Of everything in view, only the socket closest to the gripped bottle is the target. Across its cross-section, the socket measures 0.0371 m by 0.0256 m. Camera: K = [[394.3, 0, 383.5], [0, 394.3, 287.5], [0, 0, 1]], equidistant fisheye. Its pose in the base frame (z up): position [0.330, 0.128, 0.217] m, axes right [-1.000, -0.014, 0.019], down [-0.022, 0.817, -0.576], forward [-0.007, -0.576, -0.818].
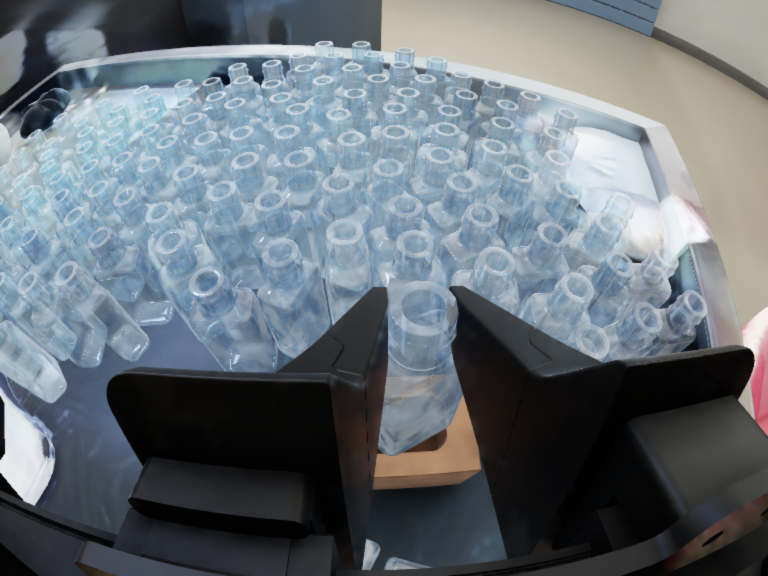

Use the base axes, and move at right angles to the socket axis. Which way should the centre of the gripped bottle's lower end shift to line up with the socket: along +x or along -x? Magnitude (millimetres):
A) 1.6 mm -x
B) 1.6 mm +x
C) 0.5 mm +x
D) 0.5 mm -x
B
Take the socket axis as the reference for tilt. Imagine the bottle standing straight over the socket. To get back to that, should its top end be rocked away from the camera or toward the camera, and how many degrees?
Toward the camera, 4 degrees.
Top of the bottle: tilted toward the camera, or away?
Away
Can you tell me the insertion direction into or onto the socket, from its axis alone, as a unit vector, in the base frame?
[0.00, 0.00, -1.00]
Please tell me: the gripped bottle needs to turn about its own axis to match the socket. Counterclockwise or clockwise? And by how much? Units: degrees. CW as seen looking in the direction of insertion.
26° clockwise
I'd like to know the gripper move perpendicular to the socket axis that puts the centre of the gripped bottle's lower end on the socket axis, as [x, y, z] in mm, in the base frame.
[1.6, -0.1, 0.0]
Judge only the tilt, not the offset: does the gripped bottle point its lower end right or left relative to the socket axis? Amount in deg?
2° right
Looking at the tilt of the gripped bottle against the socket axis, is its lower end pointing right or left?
Right
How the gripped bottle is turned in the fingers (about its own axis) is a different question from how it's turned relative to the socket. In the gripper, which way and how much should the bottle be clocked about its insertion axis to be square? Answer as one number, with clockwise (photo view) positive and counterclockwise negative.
28°
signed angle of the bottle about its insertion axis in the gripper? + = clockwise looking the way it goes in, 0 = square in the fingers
-28°
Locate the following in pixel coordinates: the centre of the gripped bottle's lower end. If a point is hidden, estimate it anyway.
[408, 421]
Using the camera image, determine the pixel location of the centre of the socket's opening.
[403, 424]
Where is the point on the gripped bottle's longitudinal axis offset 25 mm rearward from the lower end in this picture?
[411, 398]
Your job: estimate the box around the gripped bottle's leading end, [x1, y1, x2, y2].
[366, 388, 449, 456]
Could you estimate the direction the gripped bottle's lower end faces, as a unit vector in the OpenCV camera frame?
[0.00, 0.64, 0.77]
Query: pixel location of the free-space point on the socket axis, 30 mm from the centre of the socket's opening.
[409, 402]
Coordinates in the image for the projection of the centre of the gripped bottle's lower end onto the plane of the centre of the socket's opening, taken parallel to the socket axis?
[407, 424]
